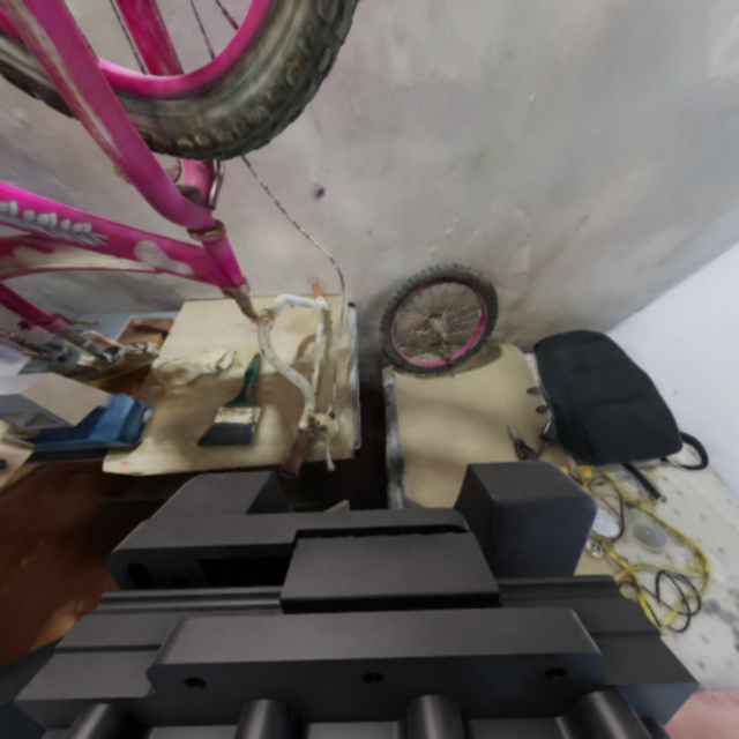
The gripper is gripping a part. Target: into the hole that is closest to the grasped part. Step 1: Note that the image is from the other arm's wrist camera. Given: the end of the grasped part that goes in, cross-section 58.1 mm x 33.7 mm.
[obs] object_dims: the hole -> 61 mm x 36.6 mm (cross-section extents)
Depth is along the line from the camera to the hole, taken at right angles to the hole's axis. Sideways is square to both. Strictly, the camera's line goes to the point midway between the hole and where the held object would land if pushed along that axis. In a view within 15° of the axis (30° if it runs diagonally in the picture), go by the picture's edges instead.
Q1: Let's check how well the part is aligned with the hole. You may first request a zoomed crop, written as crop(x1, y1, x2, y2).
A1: crop(0, 370, 120, 490)
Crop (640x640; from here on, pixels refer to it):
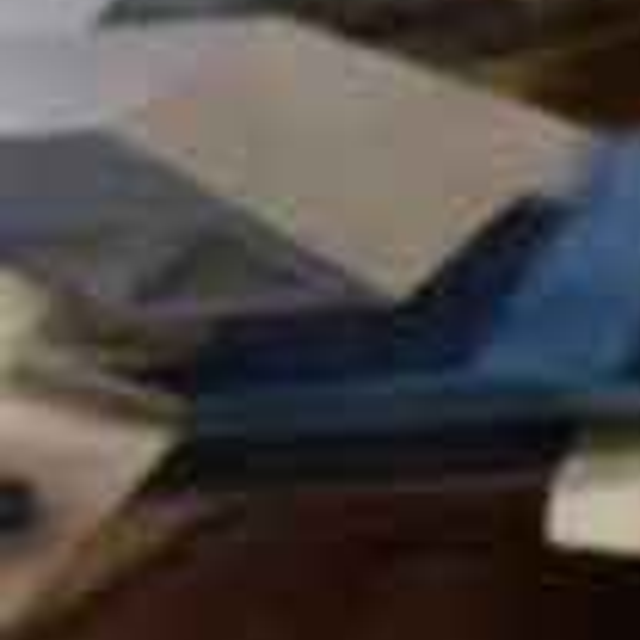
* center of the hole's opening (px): (158, 263)
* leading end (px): (58, 367)
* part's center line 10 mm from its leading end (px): (21, 403)
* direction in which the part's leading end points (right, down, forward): [-0.11, -0.75, 0.66]
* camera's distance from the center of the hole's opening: 64.3 cm
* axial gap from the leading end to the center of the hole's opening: 36.4 mm
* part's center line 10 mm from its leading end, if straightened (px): (14, 401)
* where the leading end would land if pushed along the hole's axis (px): (201, 256)
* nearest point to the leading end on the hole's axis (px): (12, 374)
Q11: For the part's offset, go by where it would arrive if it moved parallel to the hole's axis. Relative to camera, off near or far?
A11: Near
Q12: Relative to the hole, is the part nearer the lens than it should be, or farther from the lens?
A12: Nearer
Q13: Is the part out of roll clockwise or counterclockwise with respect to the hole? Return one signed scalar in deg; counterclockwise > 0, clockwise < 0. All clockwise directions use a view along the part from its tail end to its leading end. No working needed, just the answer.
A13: 6
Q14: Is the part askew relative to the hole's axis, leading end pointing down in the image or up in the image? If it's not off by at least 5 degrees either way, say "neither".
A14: up
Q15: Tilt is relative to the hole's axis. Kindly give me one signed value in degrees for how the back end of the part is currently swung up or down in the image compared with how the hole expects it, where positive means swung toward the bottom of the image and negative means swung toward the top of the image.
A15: +7°
